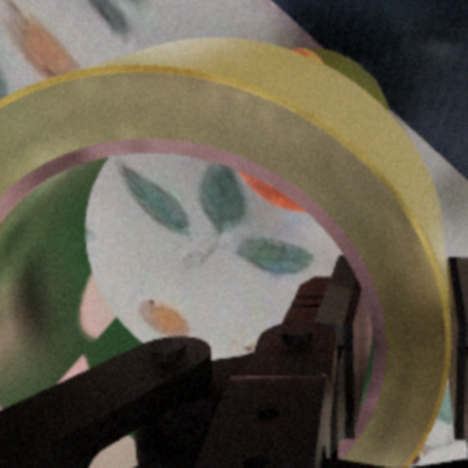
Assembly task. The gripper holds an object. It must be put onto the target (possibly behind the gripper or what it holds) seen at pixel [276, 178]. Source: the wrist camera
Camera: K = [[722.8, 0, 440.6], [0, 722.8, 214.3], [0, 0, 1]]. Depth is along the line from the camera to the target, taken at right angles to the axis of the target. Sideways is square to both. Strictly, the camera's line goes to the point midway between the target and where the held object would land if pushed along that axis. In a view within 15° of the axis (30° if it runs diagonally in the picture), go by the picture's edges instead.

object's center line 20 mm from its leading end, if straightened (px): (196, 308)
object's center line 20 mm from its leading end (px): (215, 284)
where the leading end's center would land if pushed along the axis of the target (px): (284, 184)
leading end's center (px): (237, 250)
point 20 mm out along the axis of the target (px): (243, 224)
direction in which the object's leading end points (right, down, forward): [-0.02, -0.33, 0.94]
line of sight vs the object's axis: 26°

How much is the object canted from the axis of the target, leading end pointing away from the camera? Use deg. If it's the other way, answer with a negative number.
26
